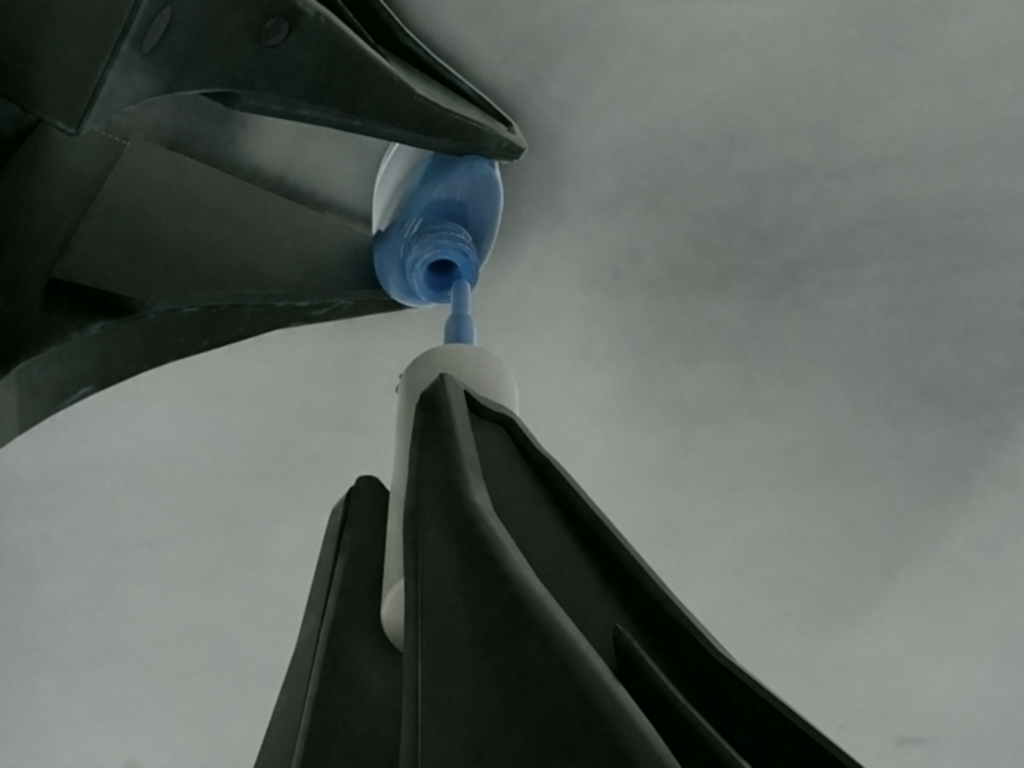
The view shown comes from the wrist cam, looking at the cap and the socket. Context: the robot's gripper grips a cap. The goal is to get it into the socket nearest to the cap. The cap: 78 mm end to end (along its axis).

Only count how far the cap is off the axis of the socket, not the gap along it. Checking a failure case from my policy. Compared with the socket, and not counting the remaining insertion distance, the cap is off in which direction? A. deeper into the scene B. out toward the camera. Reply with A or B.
B
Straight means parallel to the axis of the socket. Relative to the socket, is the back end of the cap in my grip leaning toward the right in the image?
No
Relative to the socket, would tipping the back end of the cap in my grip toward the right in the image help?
Yes
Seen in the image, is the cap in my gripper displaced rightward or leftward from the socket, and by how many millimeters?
Rightward, 3 mm
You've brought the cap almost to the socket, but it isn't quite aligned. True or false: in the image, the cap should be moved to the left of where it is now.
True
